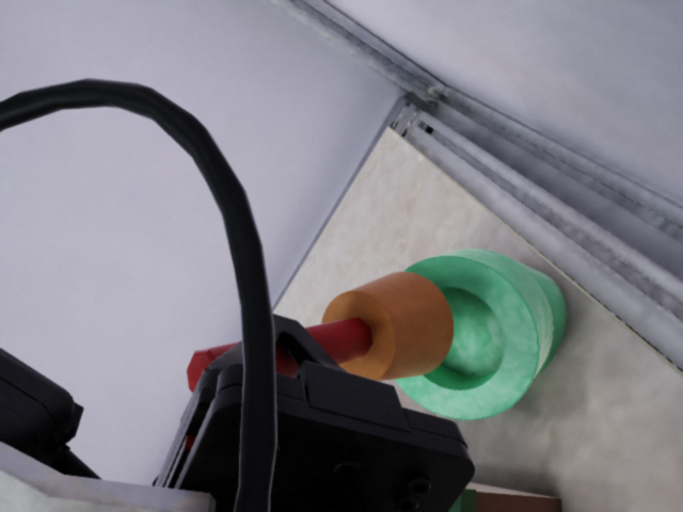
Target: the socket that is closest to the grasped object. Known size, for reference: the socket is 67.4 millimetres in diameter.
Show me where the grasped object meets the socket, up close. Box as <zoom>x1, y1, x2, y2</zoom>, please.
<zoom>250, 160, 570, 480</zoom>
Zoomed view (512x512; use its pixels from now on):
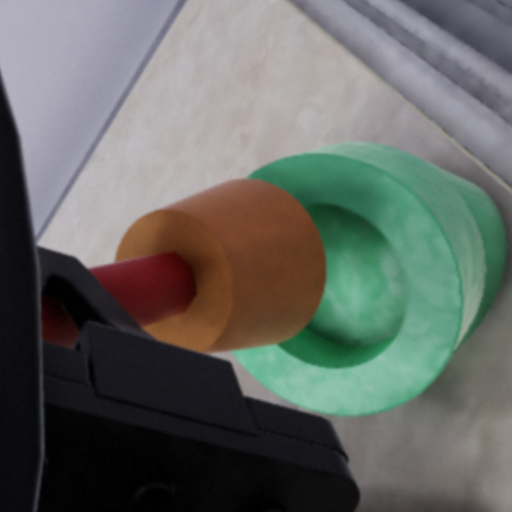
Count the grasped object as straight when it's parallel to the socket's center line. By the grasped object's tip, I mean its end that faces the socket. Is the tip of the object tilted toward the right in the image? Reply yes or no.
yes
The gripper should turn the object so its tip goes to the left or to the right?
So the tip goes to the left.
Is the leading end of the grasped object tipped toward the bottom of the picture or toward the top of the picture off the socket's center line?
Down
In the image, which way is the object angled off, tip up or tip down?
Tip down
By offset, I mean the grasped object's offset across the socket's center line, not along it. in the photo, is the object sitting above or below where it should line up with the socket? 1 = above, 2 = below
1
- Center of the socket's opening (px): (321, 285)
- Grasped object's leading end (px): (247, 262)
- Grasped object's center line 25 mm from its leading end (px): (213, 271)
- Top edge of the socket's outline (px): (323, 203)
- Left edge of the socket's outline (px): (244, 273)
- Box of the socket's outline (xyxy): [244, 202, 407, 367]
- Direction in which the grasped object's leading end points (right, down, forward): [0.59, -0.02, 0.80]
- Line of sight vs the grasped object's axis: 30°
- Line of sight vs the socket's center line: 25°
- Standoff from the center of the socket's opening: 28.3 mm
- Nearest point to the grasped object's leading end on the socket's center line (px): (295, 304)
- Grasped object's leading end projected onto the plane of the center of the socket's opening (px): (276, 246)
